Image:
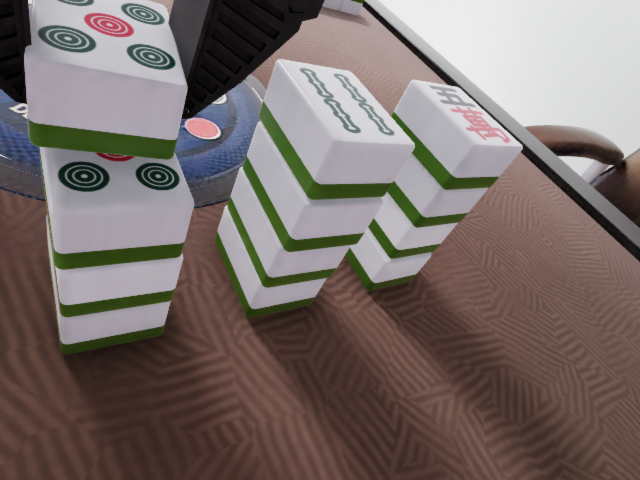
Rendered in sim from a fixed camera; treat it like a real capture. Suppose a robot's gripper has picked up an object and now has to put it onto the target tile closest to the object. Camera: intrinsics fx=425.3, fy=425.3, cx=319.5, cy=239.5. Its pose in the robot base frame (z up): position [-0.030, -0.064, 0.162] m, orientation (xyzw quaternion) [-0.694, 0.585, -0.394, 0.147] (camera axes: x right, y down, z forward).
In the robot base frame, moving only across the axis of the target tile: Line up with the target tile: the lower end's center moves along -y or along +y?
-y
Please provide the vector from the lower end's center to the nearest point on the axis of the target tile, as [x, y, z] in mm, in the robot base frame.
[-13.9, -8.1, 0.0]
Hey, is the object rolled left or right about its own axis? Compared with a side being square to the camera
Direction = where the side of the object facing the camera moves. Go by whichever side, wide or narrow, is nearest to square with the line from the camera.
right
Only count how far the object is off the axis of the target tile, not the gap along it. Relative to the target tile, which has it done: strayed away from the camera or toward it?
away
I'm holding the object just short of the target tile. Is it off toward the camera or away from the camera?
It's off away from the camera.
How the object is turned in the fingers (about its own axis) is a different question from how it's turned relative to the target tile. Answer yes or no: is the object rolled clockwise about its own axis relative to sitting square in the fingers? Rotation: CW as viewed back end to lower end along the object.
yes
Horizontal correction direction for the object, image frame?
right
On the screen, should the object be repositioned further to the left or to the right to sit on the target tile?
It should be repositioned further to the right.
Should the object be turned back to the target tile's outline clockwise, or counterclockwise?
counterclockwise
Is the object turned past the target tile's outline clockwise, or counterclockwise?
clockwise
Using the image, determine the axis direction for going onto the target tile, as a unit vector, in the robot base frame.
[0.00, 0.00, -1.00]
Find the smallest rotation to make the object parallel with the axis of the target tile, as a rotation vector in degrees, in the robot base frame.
[-1, 0, 0]
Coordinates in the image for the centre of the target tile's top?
(114, 147)
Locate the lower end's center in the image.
(103, 104)
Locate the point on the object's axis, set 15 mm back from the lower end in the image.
(106, 59)
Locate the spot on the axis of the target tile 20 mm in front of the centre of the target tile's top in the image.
(119, 87)
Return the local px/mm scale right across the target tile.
3.8
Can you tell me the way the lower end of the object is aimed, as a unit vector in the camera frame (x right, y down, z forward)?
[-0.39, 0.66, 0.65]
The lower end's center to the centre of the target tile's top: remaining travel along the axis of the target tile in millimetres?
4.1 mm
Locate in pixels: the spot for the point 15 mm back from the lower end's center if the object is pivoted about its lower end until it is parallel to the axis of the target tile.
(106, 58)
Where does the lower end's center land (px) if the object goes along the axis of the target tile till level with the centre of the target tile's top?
(103, 115)
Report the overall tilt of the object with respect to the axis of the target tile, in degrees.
1
